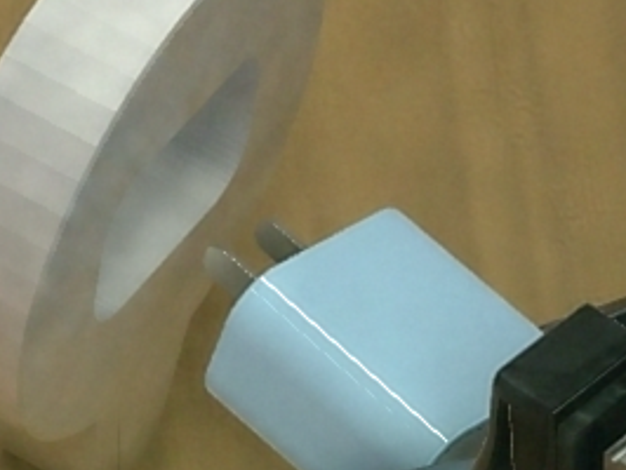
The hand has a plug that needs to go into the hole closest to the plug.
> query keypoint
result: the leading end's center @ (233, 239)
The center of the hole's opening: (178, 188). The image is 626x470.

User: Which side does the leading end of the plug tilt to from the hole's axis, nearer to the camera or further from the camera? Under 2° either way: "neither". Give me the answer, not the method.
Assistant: Further

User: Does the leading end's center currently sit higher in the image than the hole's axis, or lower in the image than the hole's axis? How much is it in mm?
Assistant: 3.0 mm lower

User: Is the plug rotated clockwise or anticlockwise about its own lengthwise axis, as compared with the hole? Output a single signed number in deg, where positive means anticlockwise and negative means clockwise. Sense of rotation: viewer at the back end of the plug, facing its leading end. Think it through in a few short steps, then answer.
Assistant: Across its leading end, its midline runs from (228, 250) to (237, 227)
Matched to the hole, that would run from (230, 249) to (235, 228)
So it's rolled about 10° clockwise
Answer: -10

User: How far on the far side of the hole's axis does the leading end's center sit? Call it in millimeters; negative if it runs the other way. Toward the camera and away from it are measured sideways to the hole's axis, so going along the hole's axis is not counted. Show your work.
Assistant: Leading end at (233, 239), hole at (178, 188)
Gap along the axis ≈ 10.2 mm
Pushed straight in, it lands at (180, 211)
Its miss has a component of 12.7 px further from the camera
Scale that way ≈ 1.78 px/mm
Offset = 12.7 / 1.78 = 7.1 mm
Answer: +7.1

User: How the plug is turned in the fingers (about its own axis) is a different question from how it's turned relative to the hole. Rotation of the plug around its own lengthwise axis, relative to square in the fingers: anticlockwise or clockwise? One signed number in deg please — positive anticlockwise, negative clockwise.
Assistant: -14

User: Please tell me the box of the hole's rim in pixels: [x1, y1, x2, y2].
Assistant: [94, 58, 260, 320]

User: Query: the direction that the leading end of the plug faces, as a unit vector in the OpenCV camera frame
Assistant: [-0.71, -0.59, 0.40]

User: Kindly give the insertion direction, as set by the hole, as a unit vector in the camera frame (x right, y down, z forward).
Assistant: [-0.85, -0.44, 0.29]

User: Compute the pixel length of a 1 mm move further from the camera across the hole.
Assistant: 1.8
